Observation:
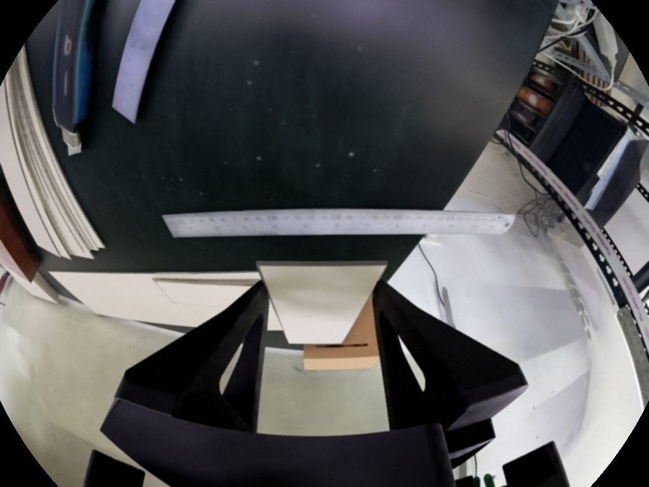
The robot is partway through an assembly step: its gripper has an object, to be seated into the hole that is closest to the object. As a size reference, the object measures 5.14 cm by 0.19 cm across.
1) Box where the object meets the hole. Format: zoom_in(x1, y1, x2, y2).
zoom_in(210, 190, 430, 410)
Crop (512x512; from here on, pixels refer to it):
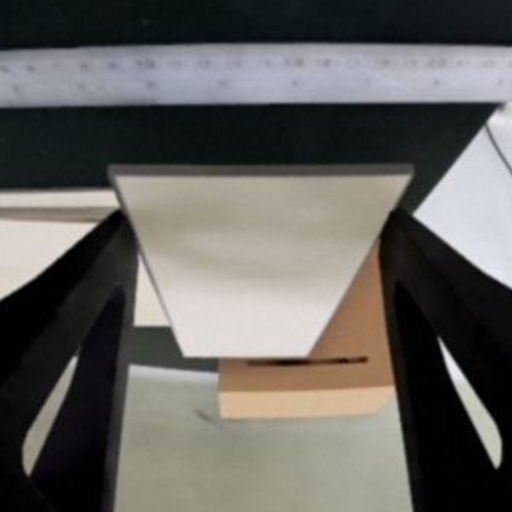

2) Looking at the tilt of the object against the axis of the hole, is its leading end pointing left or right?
Left

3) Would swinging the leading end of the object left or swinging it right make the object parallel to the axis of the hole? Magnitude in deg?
Right, 2°

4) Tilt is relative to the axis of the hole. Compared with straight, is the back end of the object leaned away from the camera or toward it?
Toward the camera

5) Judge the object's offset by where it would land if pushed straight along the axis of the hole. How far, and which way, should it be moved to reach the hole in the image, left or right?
26.4 mm right

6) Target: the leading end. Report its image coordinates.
x=245, y=355

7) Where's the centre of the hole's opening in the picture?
x=308, y=362

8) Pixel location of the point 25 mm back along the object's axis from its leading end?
x=246, y=343

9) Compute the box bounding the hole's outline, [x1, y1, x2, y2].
[247, 356, 368, 366]

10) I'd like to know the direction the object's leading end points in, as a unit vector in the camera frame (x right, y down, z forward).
[-0.05, 0.55, 0.83]

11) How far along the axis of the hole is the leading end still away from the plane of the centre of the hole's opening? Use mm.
4.2 mm

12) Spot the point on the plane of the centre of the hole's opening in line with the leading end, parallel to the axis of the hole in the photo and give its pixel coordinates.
x=245, y=358
